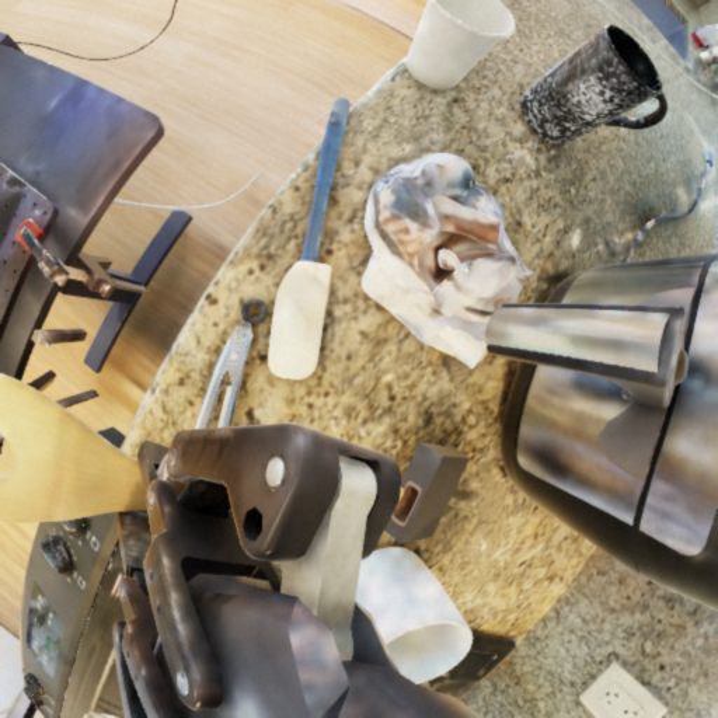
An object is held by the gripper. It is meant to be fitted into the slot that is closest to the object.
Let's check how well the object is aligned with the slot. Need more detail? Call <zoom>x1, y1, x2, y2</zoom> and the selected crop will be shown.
<zoom>340, 420, 490, 570</zoom>
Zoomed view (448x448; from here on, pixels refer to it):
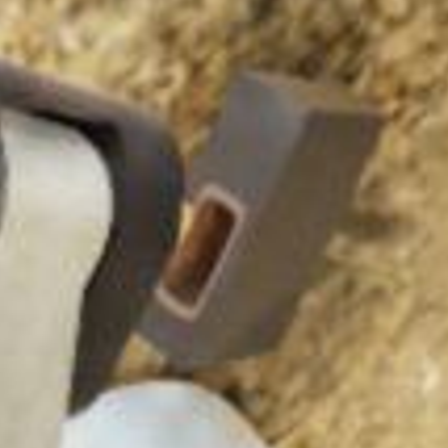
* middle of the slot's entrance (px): x=199, y=253
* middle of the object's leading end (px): x=168, y=243
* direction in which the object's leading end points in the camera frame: [0.61, 0.30, 0.73]
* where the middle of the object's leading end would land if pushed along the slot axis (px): x=206, y=240
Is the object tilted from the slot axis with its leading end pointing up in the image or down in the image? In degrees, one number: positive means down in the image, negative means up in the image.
1
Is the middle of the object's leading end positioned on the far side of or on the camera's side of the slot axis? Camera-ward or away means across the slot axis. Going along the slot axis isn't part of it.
camera's side
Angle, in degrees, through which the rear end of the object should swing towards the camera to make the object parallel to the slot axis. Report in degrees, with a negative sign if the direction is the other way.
-6
